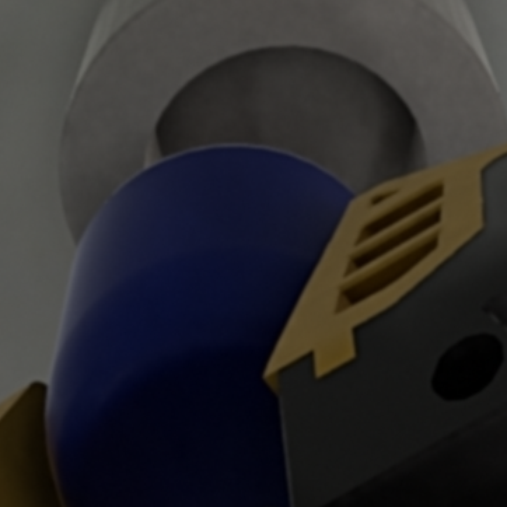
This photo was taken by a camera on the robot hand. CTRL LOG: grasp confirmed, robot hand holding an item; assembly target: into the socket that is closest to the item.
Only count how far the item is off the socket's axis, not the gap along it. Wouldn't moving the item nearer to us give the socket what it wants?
Yes
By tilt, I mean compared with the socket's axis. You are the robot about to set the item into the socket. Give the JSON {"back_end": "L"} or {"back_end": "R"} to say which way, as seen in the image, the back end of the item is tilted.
{"back_end": "R"}
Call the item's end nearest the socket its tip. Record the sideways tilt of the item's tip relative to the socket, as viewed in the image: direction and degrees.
Left, 2°
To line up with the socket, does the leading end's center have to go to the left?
No
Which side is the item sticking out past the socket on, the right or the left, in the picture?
left
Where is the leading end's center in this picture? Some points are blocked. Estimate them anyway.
(232, 281)
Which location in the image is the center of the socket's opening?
(286, 176)
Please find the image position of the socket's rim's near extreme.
(289, 45)
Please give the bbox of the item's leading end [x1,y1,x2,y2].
[76, 140, 388, 414]
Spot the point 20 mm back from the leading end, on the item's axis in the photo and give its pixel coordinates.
(232, 375)
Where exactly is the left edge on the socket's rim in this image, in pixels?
(143, 175)
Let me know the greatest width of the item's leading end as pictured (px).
314
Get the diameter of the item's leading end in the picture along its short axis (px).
274
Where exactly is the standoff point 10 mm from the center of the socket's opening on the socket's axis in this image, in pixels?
(287, 210)
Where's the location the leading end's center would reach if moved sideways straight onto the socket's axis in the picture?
(288, 272)
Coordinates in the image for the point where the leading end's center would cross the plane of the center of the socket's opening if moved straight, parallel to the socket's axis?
(237, 184)
